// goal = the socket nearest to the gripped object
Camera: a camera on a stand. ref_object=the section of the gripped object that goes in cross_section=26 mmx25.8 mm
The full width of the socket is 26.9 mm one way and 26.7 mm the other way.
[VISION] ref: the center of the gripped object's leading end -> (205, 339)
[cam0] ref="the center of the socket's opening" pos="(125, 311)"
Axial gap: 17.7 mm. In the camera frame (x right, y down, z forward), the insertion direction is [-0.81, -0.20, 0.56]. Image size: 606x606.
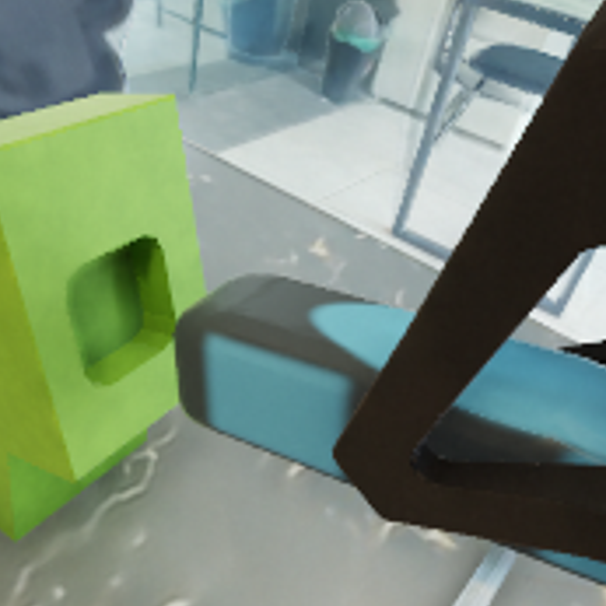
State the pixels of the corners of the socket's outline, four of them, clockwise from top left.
(59, 275), (159, 227), (179, 339), (91, 398)
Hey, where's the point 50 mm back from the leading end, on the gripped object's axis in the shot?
(454, 422)
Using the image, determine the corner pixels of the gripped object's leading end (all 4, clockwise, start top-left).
(164, 316), (236, 267), (239, 357), (173, 414)
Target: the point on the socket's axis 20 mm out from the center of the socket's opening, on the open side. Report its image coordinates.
(200, 329)
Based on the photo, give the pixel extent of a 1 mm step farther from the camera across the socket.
3.5
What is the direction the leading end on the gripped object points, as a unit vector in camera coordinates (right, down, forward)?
[-0.85, -0.27, 0.46]
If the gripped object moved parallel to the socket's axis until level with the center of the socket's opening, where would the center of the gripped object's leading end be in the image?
(141, 322)
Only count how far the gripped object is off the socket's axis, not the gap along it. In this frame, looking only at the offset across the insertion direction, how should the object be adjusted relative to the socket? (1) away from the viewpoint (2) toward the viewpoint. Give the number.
2
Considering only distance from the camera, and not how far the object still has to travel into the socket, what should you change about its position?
Move it closer to the camera
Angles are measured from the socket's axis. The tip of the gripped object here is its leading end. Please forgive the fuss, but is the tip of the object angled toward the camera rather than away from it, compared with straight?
Yes
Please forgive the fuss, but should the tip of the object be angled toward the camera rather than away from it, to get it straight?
No
